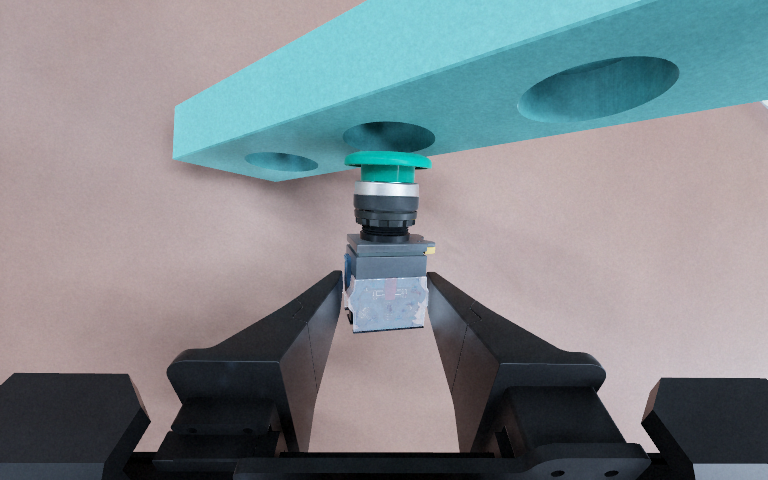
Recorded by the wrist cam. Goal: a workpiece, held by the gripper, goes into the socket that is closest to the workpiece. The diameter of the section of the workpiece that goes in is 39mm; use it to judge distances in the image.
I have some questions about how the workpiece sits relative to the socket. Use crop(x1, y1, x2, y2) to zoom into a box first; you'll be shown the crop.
crop(180, 60, 530, 410)
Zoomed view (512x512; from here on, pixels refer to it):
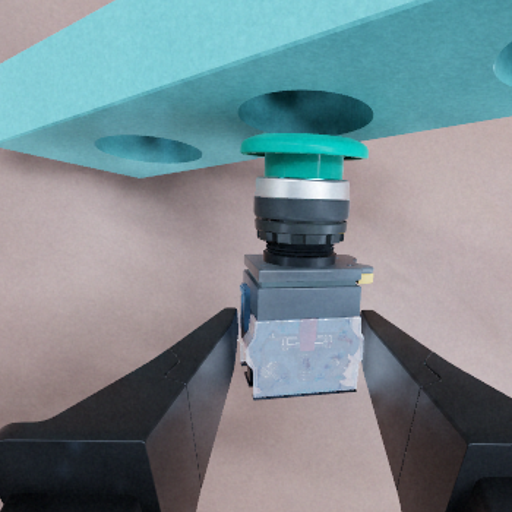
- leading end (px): x=304, y=135
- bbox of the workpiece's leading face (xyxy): [250, 129, 358, 140]
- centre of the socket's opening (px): x=305, y=116
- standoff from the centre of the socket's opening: 5.2 mm
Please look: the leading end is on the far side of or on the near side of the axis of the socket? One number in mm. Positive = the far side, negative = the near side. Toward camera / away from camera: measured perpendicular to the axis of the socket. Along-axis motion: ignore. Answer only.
1.7
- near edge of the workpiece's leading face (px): x=304, y=129
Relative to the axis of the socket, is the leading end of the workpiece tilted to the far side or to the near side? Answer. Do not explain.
near side
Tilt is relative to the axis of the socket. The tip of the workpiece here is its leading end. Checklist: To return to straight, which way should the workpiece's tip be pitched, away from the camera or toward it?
The tip should be pitched 12° away from the camera.
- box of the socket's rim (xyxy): [237, 89, 373, 137]
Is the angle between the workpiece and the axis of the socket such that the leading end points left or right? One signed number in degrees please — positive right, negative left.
1
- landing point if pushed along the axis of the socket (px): x=305, y=118
